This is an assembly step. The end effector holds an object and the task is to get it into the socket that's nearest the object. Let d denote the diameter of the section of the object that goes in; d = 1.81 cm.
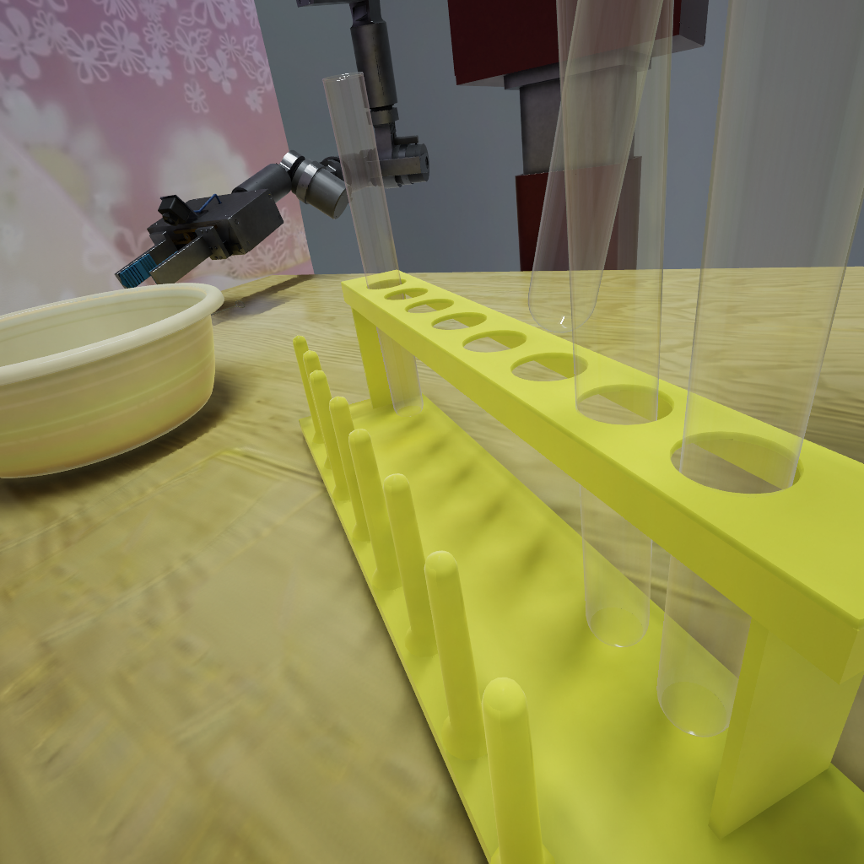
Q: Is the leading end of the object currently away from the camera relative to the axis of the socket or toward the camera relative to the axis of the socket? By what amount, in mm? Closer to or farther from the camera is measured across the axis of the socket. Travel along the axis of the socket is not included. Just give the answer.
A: Away, 0.7 mm
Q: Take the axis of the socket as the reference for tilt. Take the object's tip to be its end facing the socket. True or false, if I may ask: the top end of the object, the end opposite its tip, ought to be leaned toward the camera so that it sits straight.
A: True
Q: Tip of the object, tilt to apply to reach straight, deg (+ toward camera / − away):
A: -6°
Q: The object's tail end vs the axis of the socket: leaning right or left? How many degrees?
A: Right, 12°
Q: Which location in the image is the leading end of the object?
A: [555, 331]
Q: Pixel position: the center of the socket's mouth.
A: [548, 366]
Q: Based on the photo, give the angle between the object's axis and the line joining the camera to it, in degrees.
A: 78°
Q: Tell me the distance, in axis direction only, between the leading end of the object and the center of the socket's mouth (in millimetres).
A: 10.0 mm
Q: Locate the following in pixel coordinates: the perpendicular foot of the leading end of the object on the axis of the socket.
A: [547, 333]
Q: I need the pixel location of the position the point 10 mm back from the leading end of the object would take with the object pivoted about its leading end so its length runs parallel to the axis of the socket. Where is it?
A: [554, 296]
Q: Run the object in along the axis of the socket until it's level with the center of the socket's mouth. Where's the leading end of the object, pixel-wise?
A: [556, 364]
